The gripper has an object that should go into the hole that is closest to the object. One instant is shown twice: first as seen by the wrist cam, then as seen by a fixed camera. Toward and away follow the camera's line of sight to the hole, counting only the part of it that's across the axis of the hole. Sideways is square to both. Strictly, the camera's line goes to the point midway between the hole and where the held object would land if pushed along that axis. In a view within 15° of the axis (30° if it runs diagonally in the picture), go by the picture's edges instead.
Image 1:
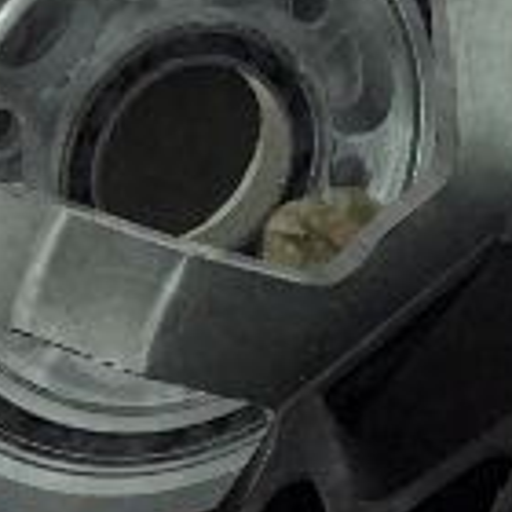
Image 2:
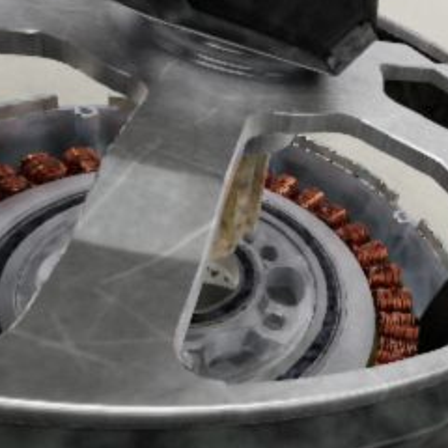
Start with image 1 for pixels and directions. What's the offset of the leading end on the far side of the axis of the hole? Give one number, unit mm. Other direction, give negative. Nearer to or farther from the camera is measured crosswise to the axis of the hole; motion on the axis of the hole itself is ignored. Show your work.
Image 1: leading end at [300, 238], hole at [196, 163]
Image 2: leading end at [211, 244], hole at [186, 271]
Let g be the gap along the axis, d the offset away from image 1's camera, and s the offset downward in image 1
s ≈ -0.1 mm
In image 1 it looks 9.0 mm out along the axis: 0.53 g + 0.85 d = 9.0
In image 2 it looks 3.8 mm out along the axis: 0.69 g - 0.59 d - 0.41 s = 3.8
Solving: g = 9.5 mm, d = 4.7 mm
Final answer: +4.7
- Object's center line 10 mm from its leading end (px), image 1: [369, 289]
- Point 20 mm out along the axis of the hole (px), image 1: [328, 260]
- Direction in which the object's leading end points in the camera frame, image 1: [-0.47, -0.20, 0.86]
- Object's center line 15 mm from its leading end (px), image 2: [222, 149]
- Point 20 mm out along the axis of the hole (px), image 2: [198, 160]
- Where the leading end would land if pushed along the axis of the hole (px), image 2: [204, 291]
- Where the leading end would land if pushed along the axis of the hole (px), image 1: [239, 194]
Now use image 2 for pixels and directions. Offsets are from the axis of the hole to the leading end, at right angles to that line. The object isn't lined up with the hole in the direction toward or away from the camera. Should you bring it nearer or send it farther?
Farther
